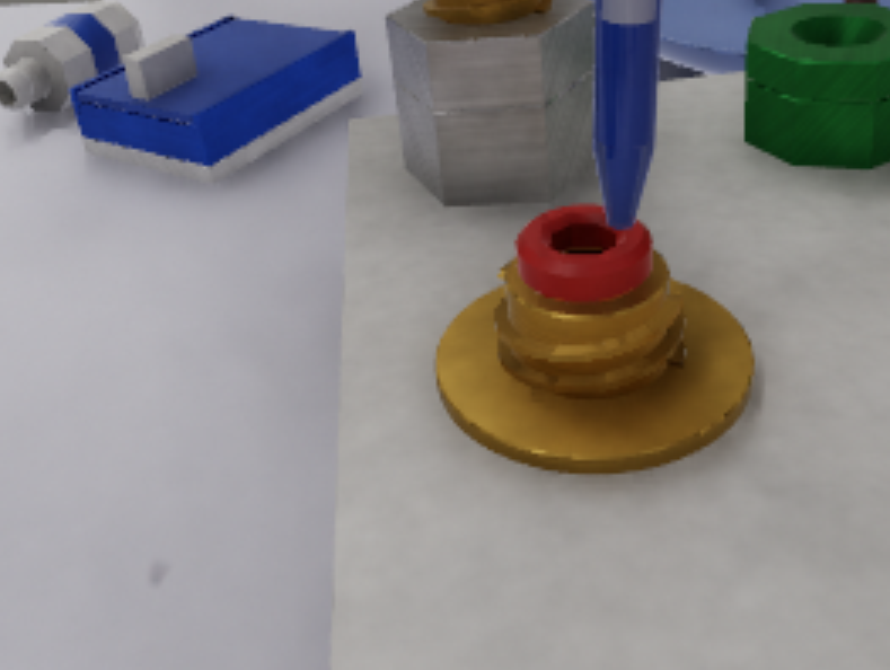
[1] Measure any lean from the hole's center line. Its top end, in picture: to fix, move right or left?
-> left

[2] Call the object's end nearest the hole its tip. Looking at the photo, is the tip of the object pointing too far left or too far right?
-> It's pointing too far left.

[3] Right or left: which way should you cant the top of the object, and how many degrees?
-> Left, 4 degrees

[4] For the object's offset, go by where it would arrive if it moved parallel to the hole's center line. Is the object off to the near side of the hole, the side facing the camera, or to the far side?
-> near

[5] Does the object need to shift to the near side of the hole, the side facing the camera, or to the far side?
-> far

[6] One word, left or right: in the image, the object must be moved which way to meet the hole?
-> left

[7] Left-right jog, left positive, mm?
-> 5 mm
